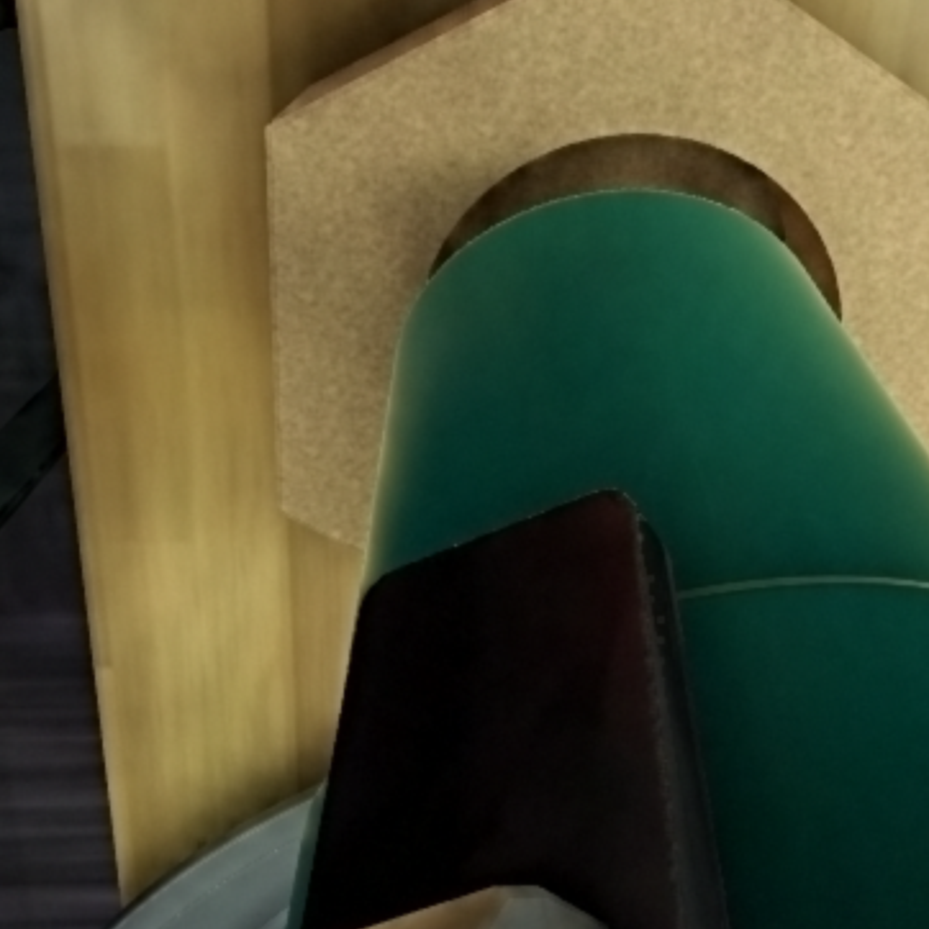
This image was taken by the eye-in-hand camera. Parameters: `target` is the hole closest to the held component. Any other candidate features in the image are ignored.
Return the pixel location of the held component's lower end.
[606, 351]
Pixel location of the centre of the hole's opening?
[631, 343]
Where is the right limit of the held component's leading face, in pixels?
[806, 297]
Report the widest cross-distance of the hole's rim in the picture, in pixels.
427 px
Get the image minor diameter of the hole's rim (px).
387 px
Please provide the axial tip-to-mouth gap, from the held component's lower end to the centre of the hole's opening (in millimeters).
10.5 mm
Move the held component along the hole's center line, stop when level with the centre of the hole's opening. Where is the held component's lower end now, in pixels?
[598, 321]
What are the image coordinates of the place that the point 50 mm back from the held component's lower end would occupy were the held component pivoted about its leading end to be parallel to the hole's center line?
[674, 600]
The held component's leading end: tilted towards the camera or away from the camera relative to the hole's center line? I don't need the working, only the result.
Towards
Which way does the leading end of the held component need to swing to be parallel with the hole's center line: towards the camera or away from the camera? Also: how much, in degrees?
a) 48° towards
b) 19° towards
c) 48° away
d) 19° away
d
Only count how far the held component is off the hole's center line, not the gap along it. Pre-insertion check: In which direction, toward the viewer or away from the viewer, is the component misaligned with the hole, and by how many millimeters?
Toward the viewer, 5.2 mm
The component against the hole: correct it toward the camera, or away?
away
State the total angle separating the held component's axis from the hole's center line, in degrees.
19°
